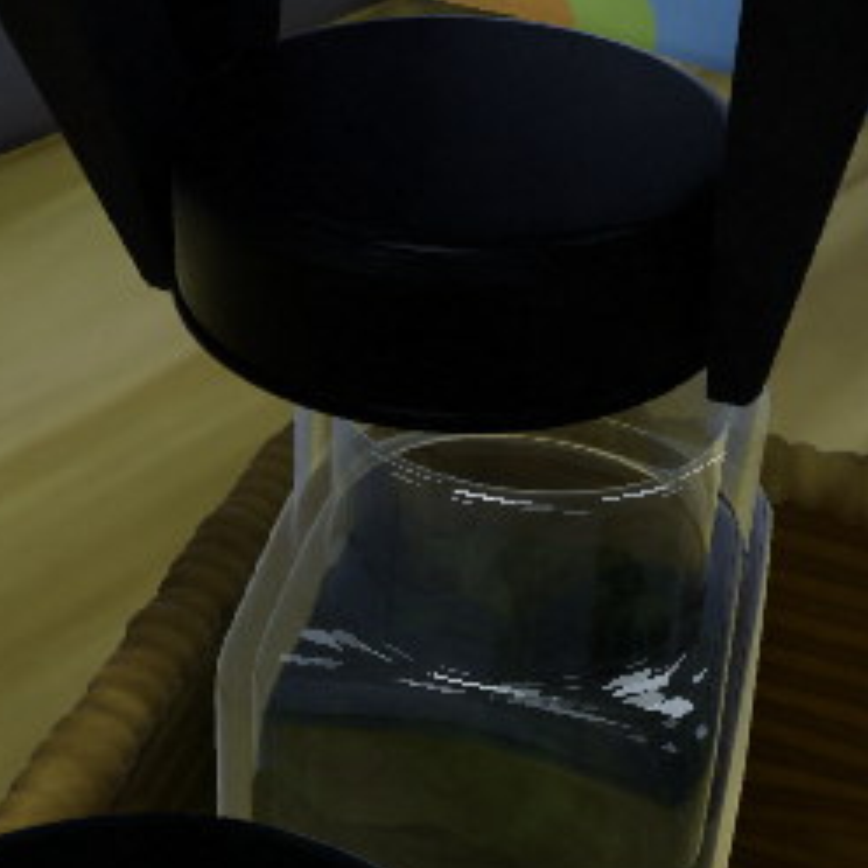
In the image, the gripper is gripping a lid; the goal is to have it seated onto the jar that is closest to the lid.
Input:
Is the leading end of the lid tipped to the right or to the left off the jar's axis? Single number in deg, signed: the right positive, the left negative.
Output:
+1.6
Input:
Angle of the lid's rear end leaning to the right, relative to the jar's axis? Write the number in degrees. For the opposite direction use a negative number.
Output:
-1.6
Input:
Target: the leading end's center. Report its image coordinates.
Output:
(457, 273)
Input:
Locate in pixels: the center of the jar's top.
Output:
(535, 363)
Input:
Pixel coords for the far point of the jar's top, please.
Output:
(540, 251)
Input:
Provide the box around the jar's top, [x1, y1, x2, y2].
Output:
[300, 251, 771, 506]
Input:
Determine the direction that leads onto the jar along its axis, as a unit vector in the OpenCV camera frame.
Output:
[-0.07, 0.88, 0.47]
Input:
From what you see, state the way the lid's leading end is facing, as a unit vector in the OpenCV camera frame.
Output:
[-0.04, 0.88, 0.48]
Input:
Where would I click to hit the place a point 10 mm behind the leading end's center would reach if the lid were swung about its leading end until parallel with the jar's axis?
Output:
(466, 156)
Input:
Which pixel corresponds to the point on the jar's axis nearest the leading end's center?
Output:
(543, 278)
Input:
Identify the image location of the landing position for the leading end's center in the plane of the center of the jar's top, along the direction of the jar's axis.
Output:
(452, 358)
